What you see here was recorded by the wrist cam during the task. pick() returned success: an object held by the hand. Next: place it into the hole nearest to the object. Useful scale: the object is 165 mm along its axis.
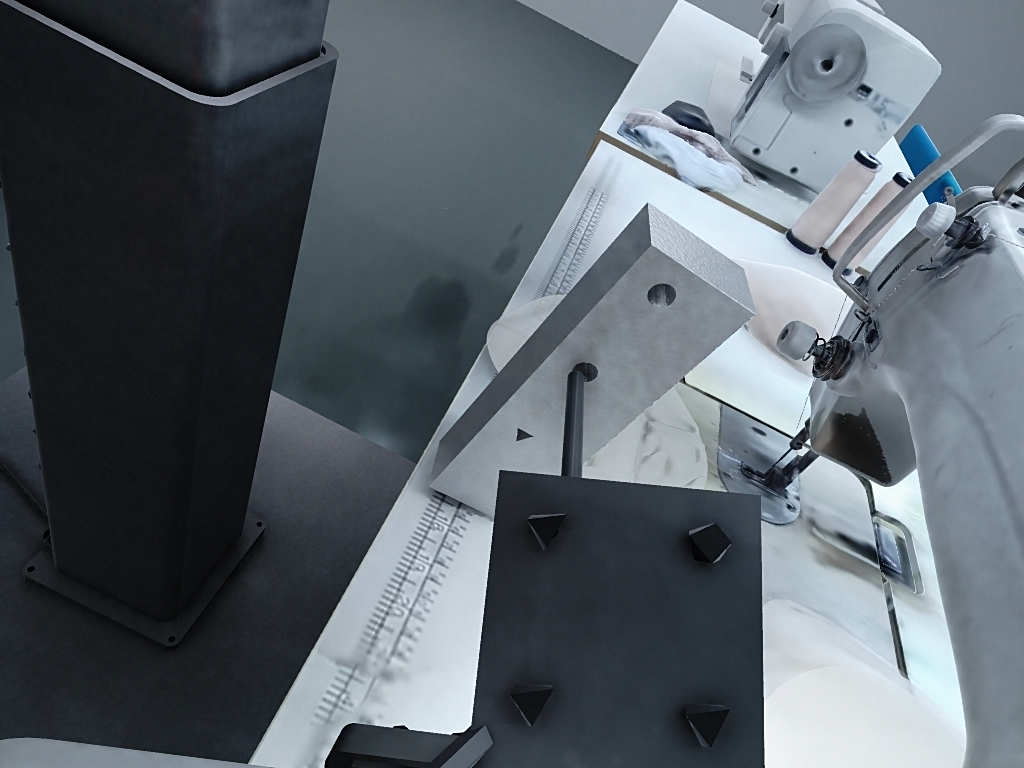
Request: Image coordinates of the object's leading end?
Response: [575, 377]
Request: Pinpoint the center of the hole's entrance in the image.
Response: [584, 372]
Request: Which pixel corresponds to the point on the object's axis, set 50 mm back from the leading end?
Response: [573, 447]
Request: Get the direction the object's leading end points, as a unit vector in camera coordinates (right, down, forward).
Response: [0.10, -0.50, 0.86]
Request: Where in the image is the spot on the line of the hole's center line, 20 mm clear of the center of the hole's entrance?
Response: [583, 405]
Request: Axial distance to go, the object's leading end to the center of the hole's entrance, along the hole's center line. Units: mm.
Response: 3.4 mm
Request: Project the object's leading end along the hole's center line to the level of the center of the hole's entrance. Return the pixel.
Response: [576, 372]
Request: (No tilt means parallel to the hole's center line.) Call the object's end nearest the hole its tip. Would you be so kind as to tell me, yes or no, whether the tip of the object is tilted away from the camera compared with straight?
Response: Yes
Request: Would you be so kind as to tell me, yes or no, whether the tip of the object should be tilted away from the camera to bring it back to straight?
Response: No
